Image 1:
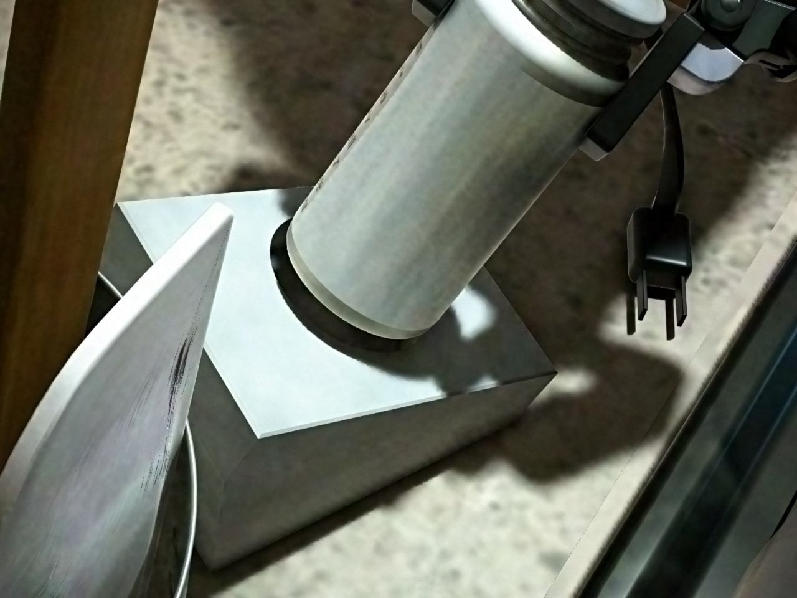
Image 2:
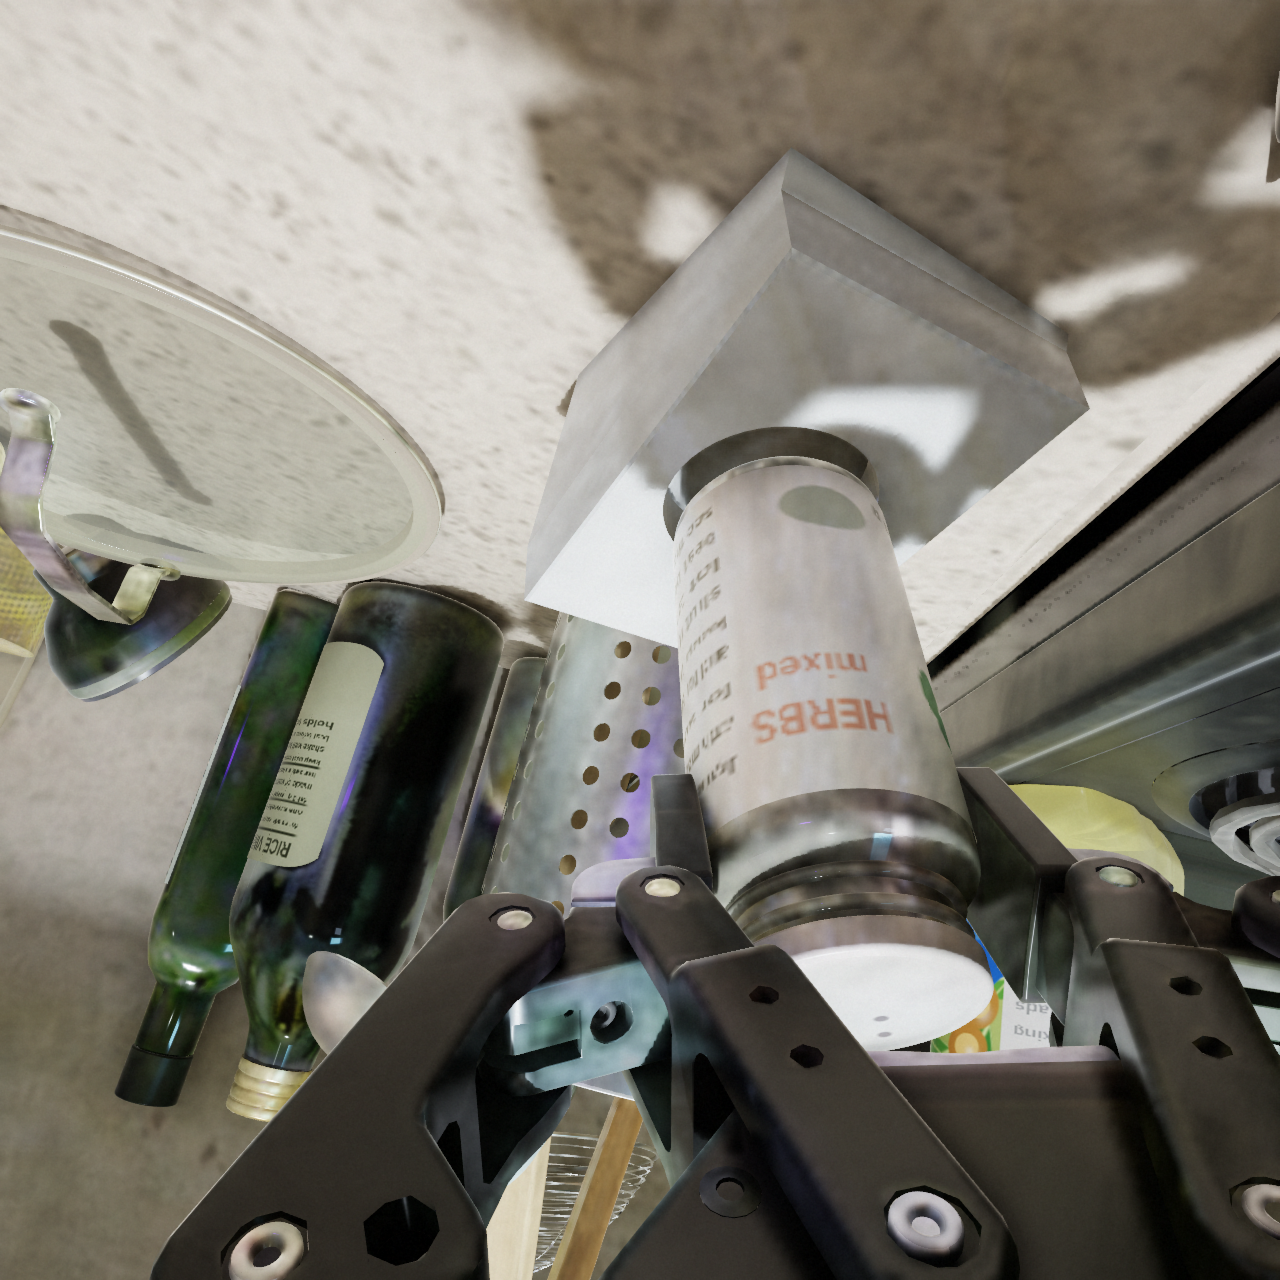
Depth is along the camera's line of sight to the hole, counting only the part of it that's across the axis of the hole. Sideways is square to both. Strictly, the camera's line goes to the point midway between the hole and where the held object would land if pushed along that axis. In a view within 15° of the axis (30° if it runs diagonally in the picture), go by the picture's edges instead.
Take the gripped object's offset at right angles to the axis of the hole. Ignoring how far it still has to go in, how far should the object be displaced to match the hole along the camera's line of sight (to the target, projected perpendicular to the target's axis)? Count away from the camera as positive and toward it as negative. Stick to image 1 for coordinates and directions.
+4 mm
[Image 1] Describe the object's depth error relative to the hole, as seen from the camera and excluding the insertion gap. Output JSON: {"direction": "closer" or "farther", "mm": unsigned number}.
{"direction": "closer", "mm": 4}
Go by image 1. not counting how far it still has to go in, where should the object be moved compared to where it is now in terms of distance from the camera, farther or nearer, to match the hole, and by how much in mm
farther, 4 mm
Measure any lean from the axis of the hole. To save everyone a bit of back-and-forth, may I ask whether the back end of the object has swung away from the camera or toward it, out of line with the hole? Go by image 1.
Away
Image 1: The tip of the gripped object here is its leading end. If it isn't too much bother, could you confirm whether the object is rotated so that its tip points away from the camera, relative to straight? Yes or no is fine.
No
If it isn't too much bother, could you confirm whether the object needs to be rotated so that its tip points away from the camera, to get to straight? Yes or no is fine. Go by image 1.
Yes
